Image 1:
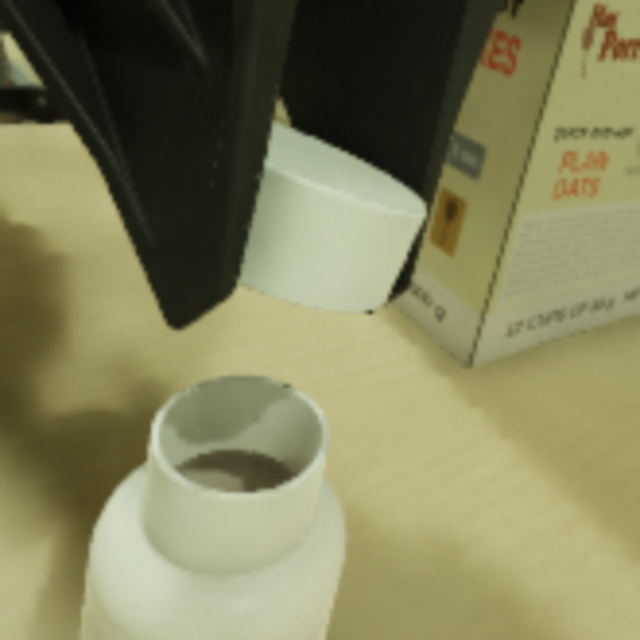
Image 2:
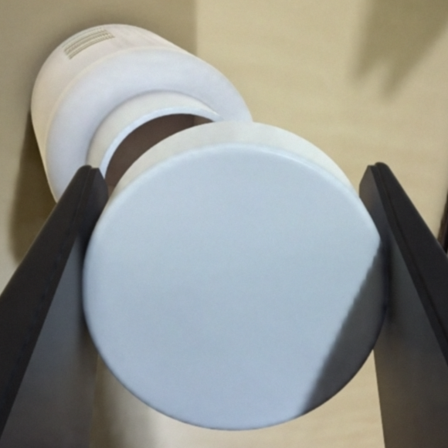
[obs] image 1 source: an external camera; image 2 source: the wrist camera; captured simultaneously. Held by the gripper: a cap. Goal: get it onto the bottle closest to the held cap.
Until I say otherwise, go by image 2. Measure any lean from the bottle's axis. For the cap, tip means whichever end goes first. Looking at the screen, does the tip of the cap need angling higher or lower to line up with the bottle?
Higher

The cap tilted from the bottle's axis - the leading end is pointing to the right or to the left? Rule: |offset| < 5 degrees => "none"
right

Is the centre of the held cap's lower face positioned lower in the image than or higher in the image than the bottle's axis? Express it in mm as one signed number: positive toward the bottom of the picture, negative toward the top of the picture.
0.1
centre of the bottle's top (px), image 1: (244, 429)
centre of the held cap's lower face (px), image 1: (274, 249)
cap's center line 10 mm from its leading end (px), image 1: (296, 199)
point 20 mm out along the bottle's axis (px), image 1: (259, 342)
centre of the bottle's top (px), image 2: (179, 187)
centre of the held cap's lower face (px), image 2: (235, 255)
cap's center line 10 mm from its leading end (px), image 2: (235, 276)
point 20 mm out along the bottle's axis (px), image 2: (202, 217)
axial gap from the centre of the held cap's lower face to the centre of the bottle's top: 39.7 mm
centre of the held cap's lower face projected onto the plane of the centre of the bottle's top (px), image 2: (181, 188)
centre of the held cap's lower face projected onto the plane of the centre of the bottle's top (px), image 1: (242, 429)
